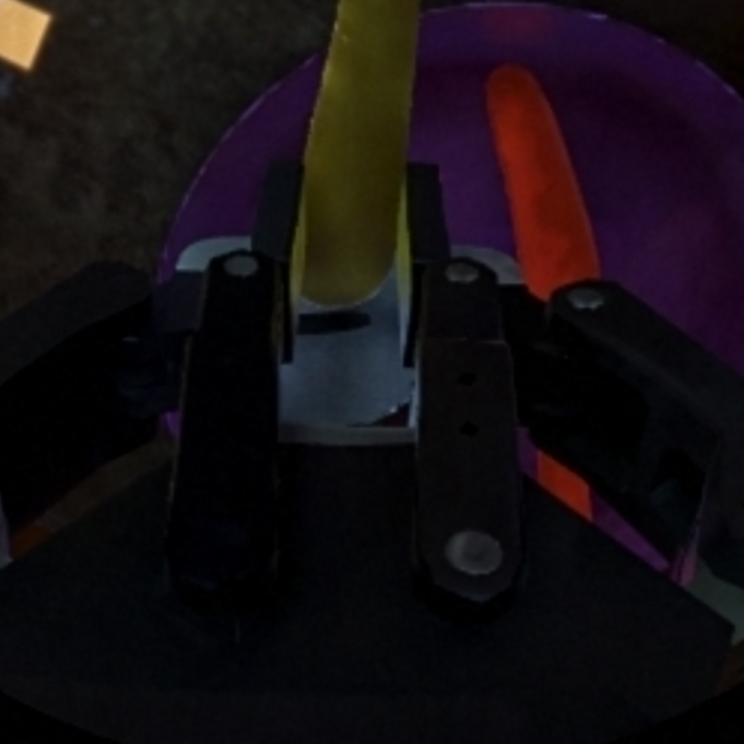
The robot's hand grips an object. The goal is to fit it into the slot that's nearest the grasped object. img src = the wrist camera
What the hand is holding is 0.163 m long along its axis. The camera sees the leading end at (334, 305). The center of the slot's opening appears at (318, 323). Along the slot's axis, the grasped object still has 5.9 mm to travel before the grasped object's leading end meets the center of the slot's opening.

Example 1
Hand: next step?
Swing the object's tail end 6.2 deg left, pivoting on its leading end. Move the object 3.7 mm left. Then slide it straight in.
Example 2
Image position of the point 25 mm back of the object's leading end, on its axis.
(343, 222)
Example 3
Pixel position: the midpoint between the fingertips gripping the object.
(348, 208)
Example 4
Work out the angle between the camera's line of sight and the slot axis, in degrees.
40.4
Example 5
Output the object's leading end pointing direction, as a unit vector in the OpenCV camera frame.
[-0.05, 0.71, 0.71]
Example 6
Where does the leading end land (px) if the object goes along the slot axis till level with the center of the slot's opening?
(335, 323)
